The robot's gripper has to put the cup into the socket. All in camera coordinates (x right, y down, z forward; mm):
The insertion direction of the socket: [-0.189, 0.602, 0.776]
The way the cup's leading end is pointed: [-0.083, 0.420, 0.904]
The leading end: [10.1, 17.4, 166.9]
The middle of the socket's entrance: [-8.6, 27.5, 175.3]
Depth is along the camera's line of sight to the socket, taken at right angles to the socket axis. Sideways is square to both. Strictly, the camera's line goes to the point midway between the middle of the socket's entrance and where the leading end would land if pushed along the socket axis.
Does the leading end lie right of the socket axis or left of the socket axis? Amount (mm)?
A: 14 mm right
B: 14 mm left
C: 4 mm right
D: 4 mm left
A
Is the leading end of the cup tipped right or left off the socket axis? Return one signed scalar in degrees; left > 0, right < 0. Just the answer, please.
-2
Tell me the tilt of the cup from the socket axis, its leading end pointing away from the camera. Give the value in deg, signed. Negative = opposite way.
+14
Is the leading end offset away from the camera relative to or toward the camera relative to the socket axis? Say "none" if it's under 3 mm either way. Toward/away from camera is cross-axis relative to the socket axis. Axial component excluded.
Away
